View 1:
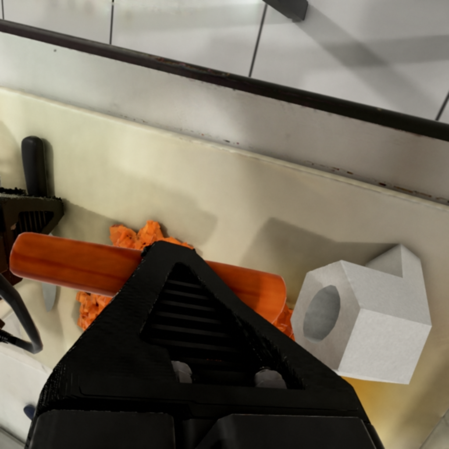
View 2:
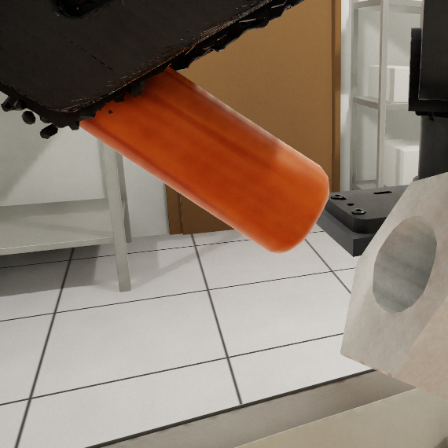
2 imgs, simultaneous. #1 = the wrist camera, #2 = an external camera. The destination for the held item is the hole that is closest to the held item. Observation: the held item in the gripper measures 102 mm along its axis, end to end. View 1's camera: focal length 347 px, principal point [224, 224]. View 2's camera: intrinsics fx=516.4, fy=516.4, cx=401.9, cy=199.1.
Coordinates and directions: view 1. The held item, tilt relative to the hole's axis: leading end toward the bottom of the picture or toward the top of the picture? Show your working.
Leading end at [274, 303]
50 mm back along its center line: [164, 282]
If it were straight, that would be at [162, 277]
The difference has a component of 4.0 px toward the bottom of the picture
At about 2.62 px/mm, that's 4.0 / 2.62 = 1.5 mm
Its back end leans asin(1.5 / 50) = 2° that way, so its leading end points toward the top of the picture
Answer: Up
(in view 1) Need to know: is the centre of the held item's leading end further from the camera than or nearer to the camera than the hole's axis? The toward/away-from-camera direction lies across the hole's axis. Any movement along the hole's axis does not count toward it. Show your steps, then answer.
View 1: leading end at [274, 303], hole at [320, 314]
View 2: leading end at [310, 218], hole at [402, 262]
Let g be the gap along the axis, d the offset away from view 1's camera, and s the offset downward in view 1
s ≈ 0.0 mm
In view 1 it looks 19.7 mm out along the axis: 0.83 g + 0.56 d = 19.7
In view 2 it looks 0.6 mm across the axis (down is positive): 0.87 d - 0.49 s = 0.6
Solving: g = 23.3 mm, d = 0.7 mm
Answer: Further
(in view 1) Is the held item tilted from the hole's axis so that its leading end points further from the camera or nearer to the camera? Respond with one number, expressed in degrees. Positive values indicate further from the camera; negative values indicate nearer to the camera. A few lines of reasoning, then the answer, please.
If it were straight, the held item would be seen about 63° from end-on
It's seen about 57° from end-on
Its back end leans 63 - 57 = 6° nearer to the camera, so its leading end points further from the camera
Answer: 6
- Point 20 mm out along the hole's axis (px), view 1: [281, 305]
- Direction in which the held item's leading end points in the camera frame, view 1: [0.89, 0.25, 0.37]
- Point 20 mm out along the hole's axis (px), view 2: [325, 222]
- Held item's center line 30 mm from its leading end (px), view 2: [177, 130]
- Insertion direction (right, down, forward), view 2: [0.80, 0.46, 0.38]
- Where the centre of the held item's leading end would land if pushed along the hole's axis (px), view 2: [401, 265]
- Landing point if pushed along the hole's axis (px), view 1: [319, 314]
